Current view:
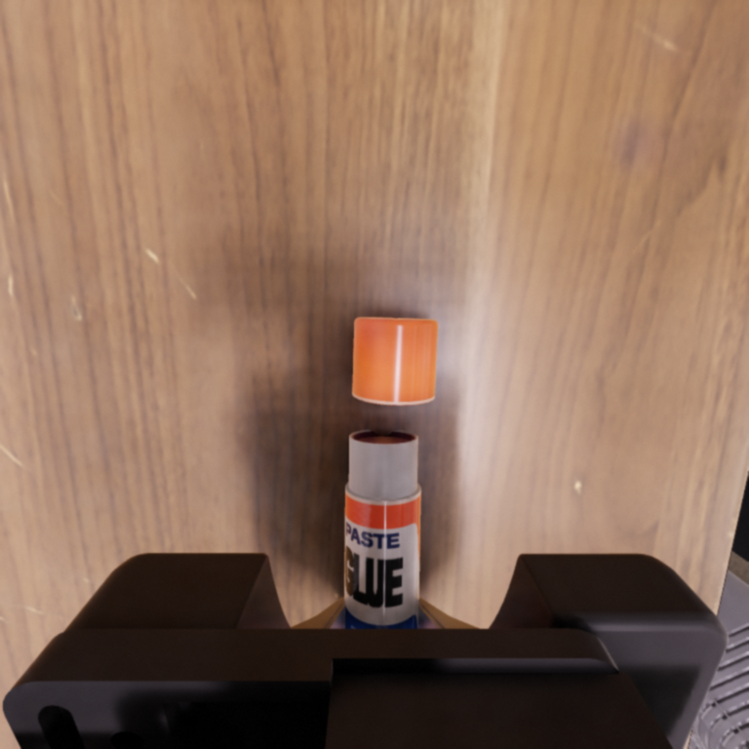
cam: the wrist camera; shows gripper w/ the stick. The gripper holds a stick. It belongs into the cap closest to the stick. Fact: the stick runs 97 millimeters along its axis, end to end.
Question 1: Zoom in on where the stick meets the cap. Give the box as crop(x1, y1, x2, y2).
crop(180, 300, 540, 660)
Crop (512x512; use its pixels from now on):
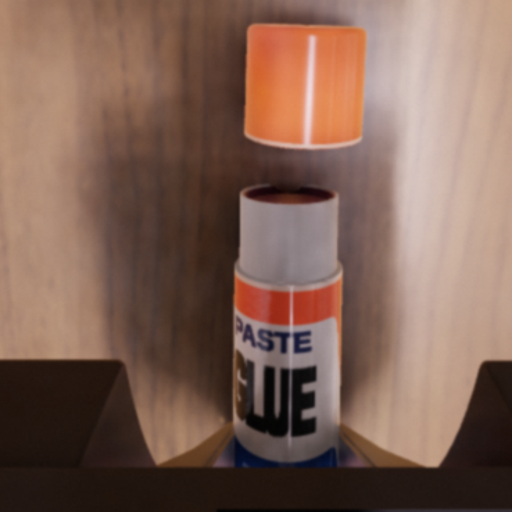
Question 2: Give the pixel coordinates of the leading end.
(289, 192)
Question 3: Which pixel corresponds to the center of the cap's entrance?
(302, 134)
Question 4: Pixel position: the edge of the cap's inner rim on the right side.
(357, 136)
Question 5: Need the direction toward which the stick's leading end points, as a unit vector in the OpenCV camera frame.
[0.01, -1.00, -0.06]
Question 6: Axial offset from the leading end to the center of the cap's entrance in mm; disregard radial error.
15.6 mm
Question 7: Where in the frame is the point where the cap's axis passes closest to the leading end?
(300, 198)
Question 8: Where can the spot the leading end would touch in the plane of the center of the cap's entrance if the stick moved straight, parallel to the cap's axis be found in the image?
(291, 130)
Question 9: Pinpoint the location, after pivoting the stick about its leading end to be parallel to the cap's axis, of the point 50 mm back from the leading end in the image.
(282, 374)
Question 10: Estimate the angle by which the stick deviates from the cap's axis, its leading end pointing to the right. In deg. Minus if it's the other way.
-1
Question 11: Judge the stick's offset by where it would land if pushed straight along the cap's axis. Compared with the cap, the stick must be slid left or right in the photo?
Right
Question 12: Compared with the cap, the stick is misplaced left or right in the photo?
Left
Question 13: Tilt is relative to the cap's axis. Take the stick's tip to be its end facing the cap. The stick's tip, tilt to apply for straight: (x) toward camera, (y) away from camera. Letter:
x
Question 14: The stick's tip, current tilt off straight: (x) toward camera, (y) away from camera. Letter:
y
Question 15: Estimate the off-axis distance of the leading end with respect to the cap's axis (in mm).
4.7 mm
